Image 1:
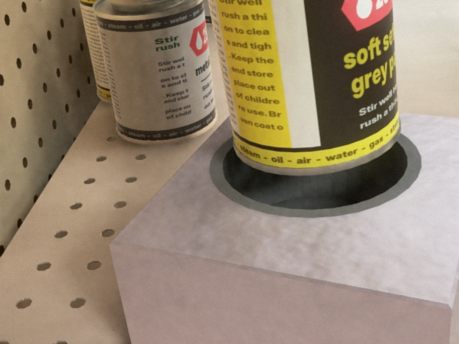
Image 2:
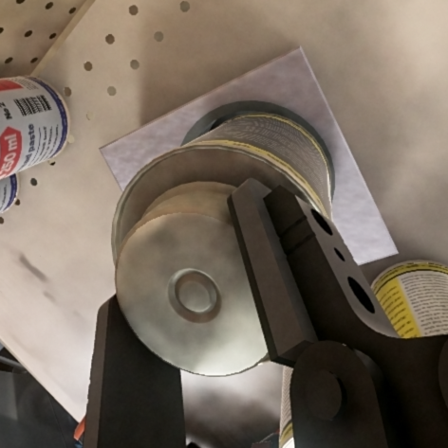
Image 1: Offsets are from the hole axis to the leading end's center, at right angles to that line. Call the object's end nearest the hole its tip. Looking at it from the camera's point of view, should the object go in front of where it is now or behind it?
front

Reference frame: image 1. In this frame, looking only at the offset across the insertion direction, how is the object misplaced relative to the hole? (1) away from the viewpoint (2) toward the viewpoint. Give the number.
1

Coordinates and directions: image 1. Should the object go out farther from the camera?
No

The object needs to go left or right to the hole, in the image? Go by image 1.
Left

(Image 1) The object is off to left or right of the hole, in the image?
Right

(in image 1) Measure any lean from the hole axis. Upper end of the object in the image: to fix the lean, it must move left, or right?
right
